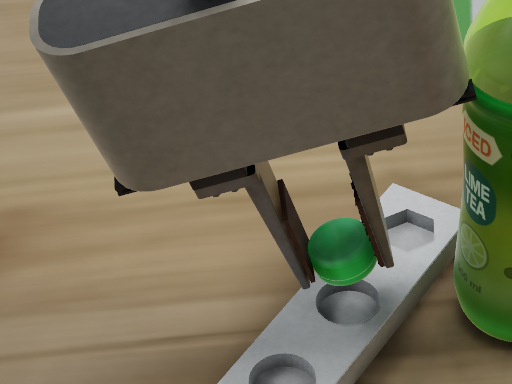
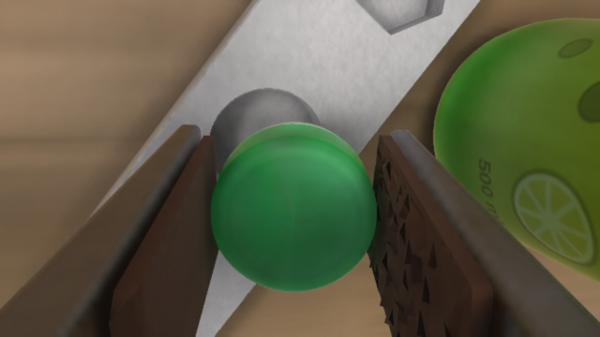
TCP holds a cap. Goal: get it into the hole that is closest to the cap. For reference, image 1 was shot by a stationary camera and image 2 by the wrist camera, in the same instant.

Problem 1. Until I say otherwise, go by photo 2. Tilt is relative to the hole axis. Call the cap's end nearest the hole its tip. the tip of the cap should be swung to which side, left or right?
left
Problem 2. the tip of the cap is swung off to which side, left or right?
right
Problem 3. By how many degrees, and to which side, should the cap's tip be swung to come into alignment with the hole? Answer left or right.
14 degrees, left
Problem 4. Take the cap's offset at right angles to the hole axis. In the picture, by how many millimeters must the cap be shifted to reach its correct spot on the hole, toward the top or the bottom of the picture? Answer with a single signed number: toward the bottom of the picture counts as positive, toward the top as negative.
-2.6 mm
